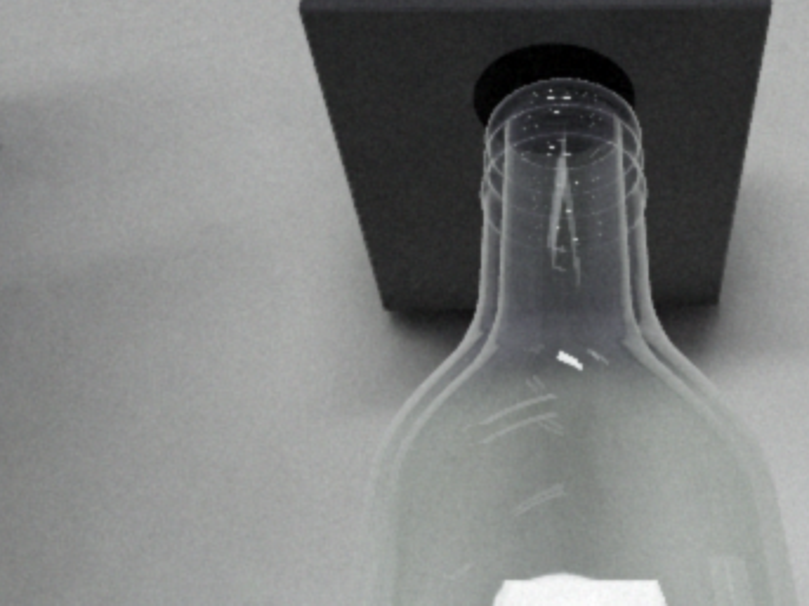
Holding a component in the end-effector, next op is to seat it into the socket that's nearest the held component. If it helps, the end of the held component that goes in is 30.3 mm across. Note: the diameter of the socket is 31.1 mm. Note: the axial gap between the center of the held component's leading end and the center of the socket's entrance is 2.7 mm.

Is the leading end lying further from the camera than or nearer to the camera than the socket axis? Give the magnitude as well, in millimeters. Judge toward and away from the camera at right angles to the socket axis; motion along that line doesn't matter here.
5 mm further

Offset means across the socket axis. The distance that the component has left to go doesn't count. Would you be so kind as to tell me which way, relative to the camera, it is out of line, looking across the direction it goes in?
Away from the camera

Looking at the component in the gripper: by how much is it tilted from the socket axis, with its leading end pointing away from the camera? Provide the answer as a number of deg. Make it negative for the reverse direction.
1

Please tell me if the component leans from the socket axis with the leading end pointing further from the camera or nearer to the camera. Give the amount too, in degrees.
1 deg further
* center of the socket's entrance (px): (554, 102)
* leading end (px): (563, 129)
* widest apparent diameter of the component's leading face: 151 px
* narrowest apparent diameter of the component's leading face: 102 px
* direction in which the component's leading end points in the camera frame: [-0.03, -0.75, 0.66]
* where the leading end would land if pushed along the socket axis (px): (563, 118)
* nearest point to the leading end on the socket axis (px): (554, 112)
